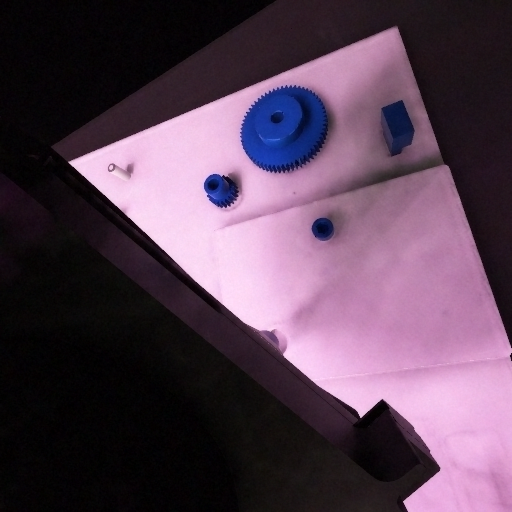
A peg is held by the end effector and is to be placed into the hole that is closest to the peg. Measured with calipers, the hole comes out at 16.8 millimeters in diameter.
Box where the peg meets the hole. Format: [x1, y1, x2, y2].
[230, 280, 330, 380]
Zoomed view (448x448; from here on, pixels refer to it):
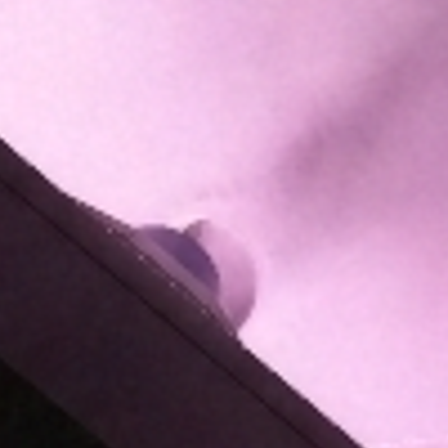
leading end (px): [157, 289]
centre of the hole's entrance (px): [196, 280]
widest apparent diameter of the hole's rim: 128 px
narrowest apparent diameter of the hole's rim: 117 px
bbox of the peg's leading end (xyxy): [93, 223, 222, 355]
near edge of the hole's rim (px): [254, 264]
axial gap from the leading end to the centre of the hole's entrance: 27 mm
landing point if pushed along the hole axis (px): [218, 272]
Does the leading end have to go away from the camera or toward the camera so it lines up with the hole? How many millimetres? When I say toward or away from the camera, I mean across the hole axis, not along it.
away, 3 mm
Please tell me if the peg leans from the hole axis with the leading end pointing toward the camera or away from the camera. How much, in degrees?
Hard to tell from this view: probably between 20.0° toward and 13.0° away. I'd look again from closer, or from another side.
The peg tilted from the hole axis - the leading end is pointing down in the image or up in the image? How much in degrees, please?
Hard to tell from this view: somewhere between 40.0° up and 8.0° up. I'd look again from closer, or from another side.
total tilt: 12.6°
